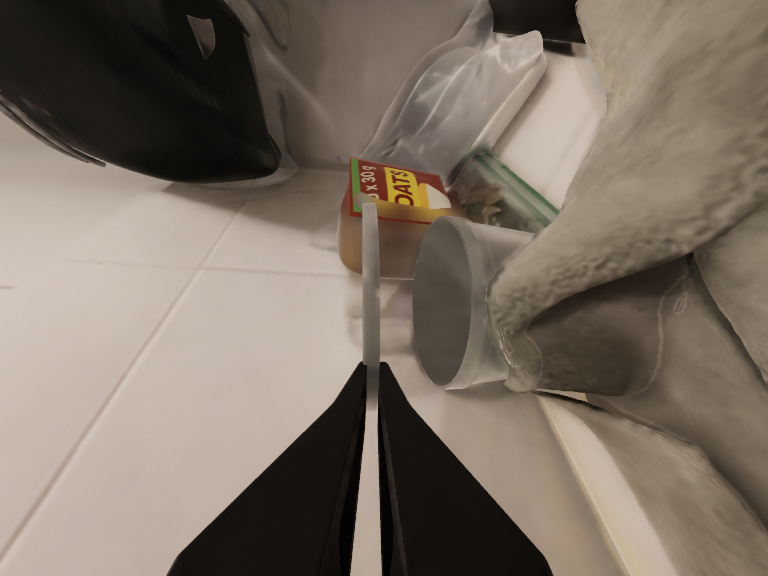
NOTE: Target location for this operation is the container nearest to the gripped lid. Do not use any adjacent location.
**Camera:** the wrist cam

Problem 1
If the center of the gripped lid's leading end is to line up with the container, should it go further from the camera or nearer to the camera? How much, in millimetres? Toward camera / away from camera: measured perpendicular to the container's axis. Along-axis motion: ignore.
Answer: Further, 12 mm
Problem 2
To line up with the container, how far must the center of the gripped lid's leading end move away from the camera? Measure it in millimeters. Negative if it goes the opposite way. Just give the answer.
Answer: 12
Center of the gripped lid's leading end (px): x=373, y=304
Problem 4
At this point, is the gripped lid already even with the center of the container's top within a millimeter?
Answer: No
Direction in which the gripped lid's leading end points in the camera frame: [1.00, 0.00, 0.09]
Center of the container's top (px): x=432, y=301
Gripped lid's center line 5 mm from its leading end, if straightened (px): x=365, y=304
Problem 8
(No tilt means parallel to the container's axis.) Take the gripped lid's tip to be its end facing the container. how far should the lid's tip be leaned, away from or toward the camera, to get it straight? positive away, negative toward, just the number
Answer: +3°
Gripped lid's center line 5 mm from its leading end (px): x=365, y=304
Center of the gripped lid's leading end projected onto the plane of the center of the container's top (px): x=439, y=305
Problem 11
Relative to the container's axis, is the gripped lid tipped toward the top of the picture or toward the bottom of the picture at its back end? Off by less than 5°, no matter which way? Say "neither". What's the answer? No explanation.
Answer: neither
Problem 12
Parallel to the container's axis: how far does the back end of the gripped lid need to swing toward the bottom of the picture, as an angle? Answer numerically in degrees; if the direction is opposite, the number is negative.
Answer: -1
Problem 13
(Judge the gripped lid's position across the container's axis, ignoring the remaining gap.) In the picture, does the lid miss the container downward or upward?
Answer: It misses downward in the picture.
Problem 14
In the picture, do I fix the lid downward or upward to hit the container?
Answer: Fix it upward in the picture.
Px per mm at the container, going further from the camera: 0.5
